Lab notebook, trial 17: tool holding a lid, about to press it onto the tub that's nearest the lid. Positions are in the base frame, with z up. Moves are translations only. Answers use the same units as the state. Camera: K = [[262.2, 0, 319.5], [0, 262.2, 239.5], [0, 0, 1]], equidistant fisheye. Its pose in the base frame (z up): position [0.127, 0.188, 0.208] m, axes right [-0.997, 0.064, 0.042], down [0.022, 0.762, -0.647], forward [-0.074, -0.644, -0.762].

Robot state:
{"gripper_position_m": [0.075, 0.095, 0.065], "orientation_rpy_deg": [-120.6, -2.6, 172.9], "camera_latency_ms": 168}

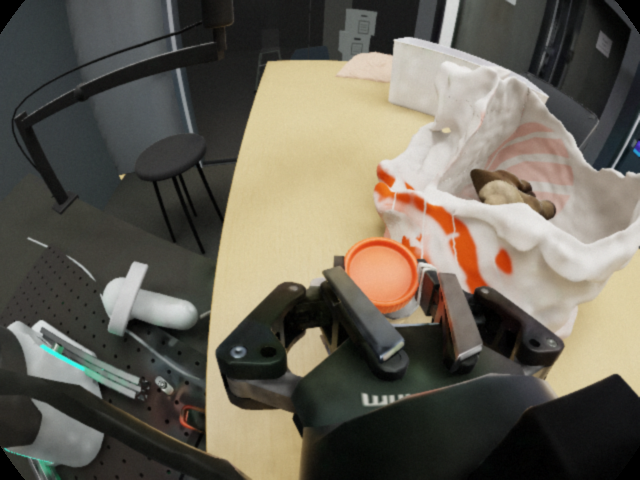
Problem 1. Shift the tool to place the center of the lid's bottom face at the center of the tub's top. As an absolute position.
[0.062, 0.097, 0.048]

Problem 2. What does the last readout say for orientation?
[-120.6, -2.6, 172.9]
